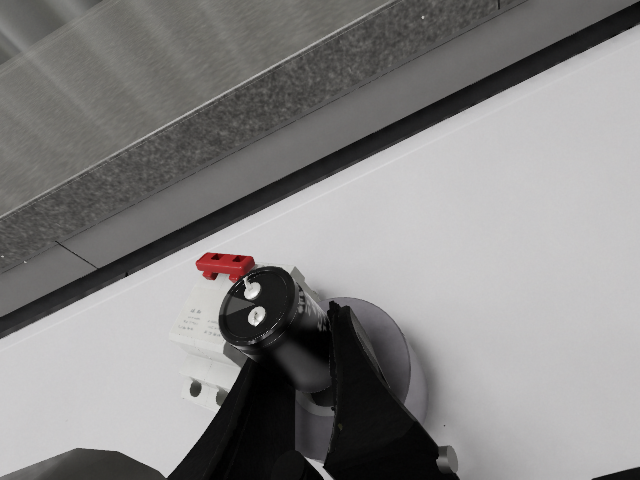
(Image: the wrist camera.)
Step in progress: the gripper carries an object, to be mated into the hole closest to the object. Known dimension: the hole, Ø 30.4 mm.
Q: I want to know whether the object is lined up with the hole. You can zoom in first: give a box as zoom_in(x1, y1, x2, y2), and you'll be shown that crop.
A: zoom_in(190, 270, 390, 470)
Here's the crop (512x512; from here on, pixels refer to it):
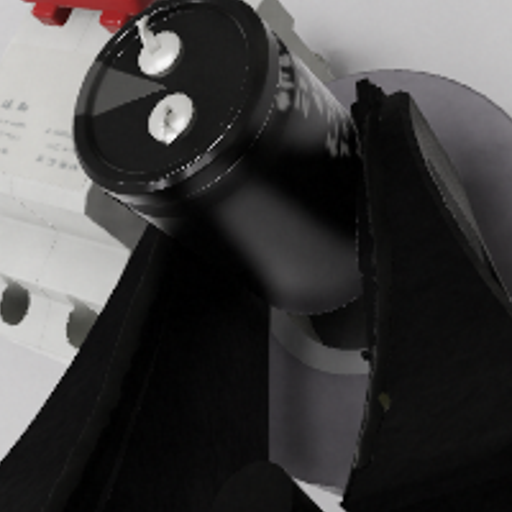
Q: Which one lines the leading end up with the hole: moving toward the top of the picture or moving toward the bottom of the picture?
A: up
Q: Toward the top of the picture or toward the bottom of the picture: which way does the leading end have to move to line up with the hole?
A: up
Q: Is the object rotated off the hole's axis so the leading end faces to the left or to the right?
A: right
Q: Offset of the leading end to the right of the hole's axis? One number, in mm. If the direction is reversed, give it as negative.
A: 2
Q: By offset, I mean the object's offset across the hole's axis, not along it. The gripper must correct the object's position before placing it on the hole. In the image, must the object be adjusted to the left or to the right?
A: To the left
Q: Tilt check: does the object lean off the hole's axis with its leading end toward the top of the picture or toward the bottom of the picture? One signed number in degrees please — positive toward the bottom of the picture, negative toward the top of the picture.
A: 2.4
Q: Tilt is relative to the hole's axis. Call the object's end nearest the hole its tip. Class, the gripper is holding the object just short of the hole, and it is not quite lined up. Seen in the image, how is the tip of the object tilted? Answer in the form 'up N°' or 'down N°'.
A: down 2.4°
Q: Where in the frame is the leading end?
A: (323, 223)
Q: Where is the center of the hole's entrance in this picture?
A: (358, 253)
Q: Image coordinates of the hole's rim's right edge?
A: (446, 239)
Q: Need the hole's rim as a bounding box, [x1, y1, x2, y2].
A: [275, 165, 446, 350]
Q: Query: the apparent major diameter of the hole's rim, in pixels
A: 190 px
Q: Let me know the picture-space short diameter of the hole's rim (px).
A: 164 px
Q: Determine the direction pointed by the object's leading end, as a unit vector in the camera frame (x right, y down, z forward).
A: [0.43, 0.59, 0.68]
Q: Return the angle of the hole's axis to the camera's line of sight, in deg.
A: 29.1°
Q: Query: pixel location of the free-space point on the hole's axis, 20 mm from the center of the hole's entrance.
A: (308, 209)
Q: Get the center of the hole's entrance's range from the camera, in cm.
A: 17.4 cm
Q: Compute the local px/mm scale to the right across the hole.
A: 5.7
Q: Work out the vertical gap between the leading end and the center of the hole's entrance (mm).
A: 18 mm
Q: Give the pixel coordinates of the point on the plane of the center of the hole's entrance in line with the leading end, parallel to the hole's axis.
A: (368, 262)
